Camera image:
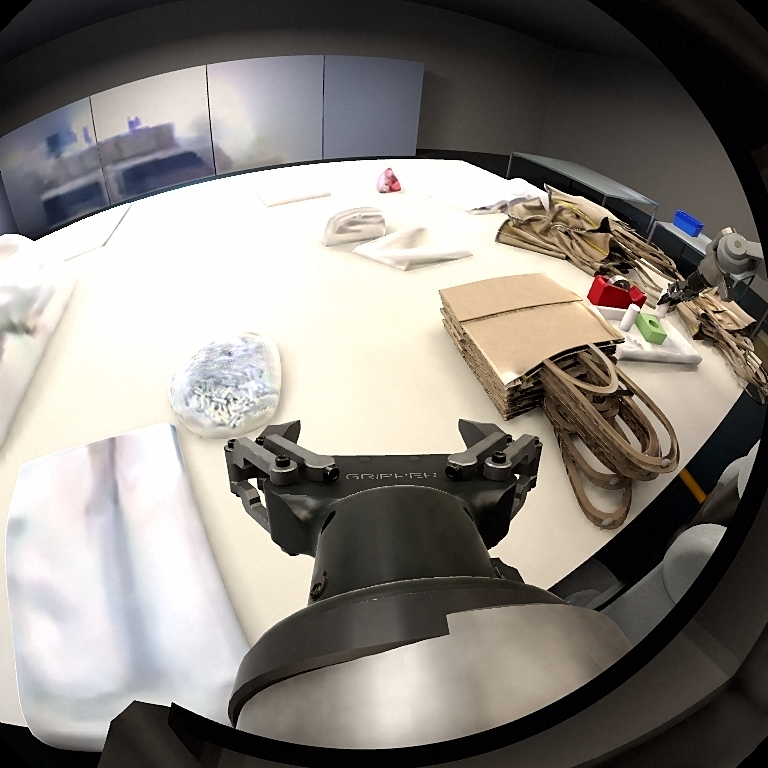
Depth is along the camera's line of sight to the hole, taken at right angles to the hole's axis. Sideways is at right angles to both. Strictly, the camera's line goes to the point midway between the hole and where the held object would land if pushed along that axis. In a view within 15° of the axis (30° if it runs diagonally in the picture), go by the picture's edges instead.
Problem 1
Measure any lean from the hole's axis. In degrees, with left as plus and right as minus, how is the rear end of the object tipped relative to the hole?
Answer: +7.9°
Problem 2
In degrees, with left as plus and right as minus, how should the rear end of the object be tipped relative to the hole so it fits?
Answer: -7.9°
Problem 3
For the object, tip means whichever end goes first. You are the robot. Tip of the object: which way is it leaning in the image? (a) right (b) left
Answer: a
